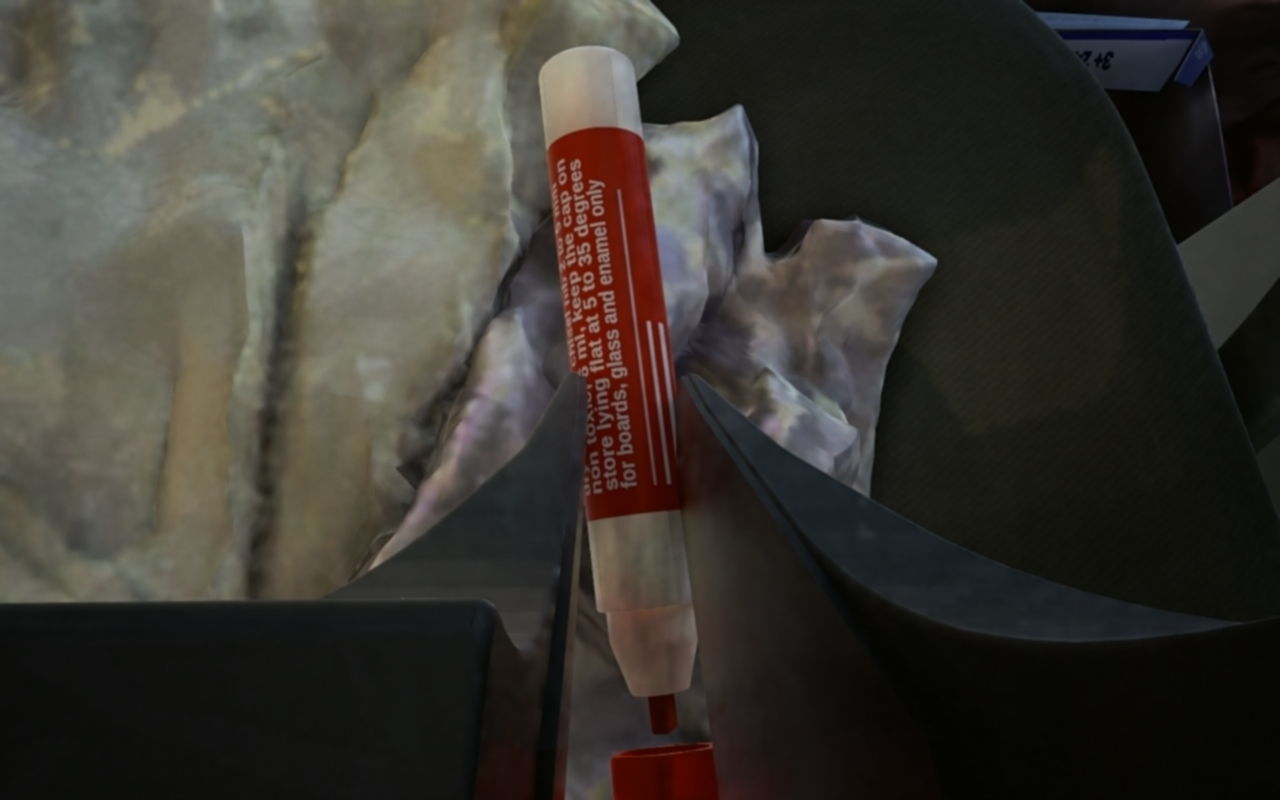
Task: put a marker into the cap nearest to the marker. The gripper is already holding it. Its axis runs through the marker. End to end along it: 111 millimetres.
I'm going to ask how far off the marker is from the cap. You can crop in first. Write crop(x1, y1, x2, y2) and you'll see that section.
crop(510, 500, 800, 790)
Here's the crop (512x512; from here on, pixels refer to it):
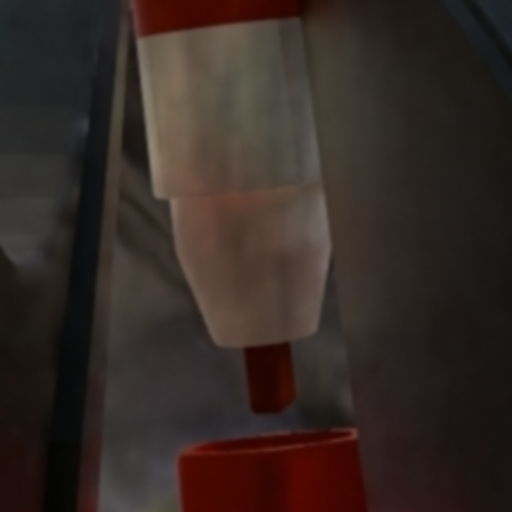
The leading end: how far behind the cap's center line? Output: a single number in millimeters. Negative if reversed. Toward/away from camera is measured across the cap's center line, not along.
-2
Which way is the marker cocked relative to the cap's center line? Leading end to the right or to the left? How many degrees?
Right, 1°
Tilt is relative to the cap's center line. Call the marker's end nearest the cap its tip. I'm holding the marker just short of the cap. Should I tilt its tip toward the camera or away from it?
Toward the camera.
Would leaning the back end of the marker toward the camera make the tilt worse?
Yes
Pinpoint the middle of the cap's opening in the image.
[273, 441]
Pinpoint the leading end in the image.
[274, 408]
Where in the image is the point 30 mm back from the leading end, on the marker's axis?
[232, 62]
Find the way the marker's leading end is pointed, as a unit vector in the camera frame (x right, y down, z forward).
[0.12, 0.98, -0.17]
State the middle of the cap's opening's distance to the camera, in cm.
14.5 cm
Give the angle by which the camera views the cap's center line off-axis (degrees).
85°
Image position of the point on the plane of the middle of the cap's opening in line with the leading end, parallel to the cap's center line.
[278, 443]
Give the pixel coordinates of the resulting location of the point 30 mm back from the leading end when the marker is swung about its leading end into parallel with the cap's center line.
[240, 64]
